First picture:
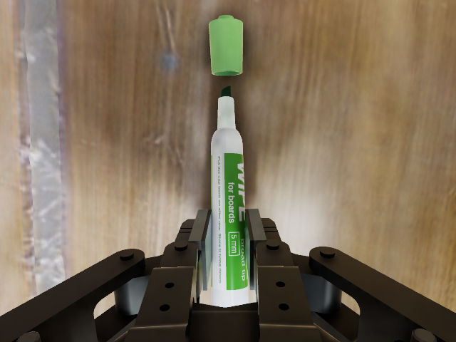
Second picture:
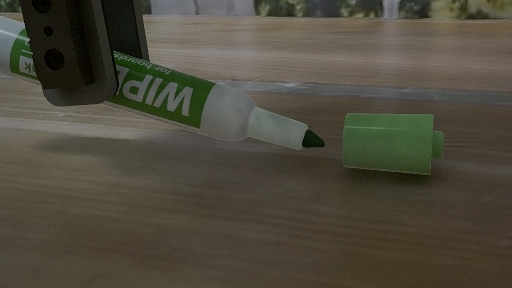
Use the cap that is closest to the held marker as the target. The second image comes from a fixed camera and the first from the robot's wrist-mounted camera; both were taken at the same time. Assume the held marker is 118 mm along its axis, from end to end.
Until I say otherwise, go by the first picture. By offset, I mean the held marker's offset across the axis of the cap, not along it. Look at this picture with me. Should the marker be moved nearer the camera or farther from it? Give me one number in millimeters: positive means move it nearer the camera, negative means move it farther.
+1.7 mm

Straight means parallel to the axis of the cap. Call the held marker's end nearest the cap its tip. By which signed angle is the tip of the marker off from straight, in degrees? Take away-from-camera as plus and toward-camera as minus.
+14°
